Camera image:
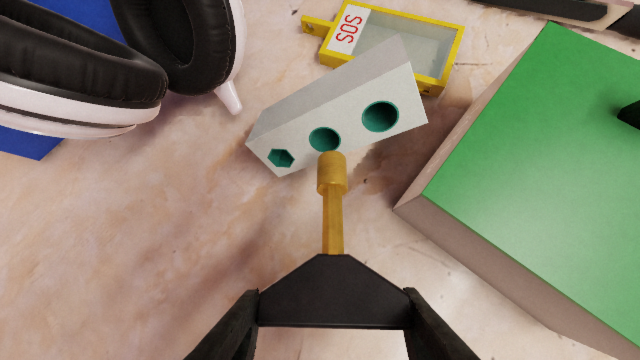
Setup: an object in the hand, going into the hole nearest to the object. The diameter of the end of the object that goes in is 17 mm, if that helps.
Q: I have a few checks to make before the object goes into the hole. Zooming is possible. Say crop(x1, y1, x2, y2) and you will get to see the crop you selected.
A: crop(240, 60, 440, 260)
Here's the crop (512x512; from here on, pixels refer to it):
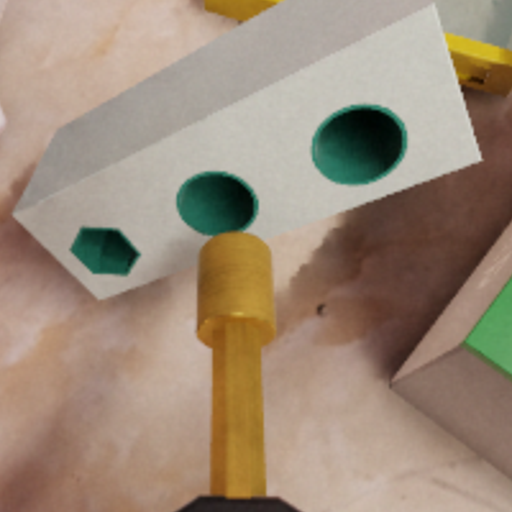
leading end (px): x=234, y=250
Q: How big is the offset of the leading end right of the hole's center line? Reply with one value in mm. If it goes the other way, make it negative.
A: 6
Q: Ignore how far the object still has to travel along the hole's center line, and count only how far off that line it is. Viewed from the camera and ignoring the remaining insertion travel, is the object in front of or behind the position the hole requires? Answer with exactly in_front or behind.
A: in_front
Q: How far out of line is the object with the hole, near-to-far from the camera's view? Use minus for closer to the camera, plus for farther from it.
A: -2 mm
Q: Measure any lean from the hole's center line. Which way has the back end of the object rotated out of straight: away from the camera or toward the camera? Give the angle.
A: Away from the camera, 10°
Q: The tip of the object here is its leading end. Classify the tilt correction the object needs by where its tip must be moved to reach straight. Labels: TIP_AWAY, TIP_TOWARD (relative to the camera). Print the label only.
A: TIP_AWAY
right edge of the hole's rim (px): x=254, y=210
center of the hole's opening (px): x=217, y=205
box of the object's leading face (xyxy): [199, 228, 270, 270]
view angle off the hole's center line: 39°
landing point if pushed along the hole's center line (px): x=240, y=201
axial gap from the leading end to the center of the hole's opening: 18 mm
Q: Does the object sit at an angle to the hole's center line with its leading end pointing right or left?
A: left
